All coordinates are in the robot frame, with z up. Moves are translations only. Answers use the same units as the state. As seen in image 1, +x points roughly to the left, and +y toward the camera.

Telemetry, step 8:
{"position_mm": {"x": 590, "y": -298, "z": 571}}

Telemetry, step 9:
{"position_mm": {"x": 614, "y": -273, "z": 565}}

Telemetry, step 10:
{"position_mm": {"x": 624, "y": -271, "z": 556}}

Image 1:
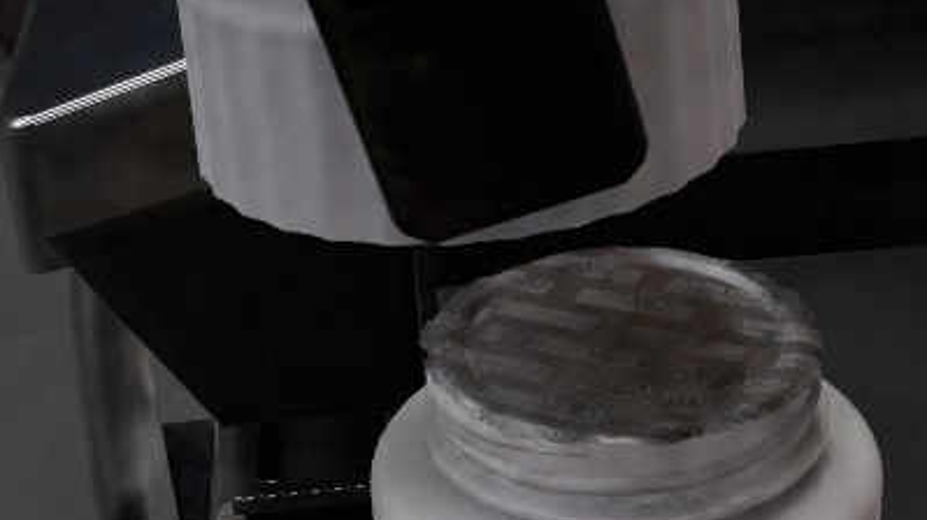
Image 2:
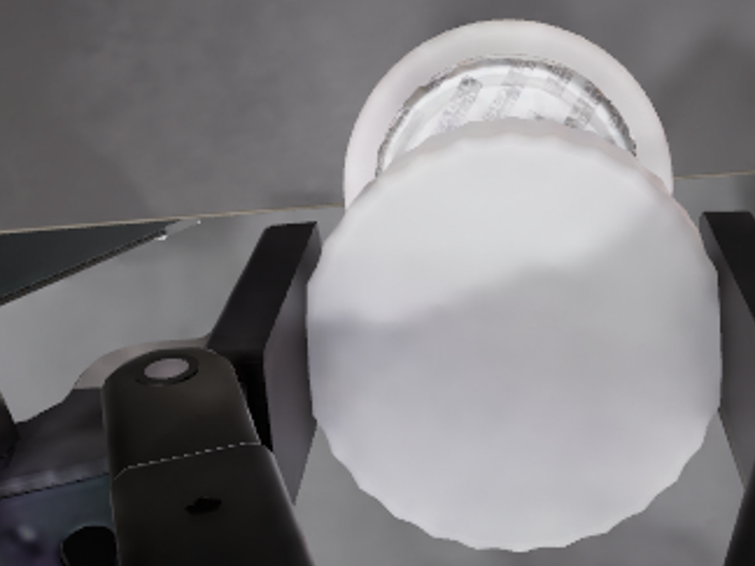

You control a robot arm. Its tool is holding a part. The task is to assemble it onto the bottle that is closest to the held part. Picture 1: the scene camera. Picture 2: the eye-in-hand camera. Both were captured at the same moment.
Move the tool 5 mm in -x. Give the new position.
{"x": 619, "y": -271, "z": 556}

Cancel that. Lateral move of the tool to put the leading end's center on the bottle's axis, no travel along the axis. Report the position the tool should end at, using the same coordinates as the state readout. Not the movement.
{"x": 610, "y": -271, "z": 556}

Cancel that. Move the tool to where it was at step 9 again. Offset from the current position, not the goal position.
{"x": -10, "y": -2, "z": 9}
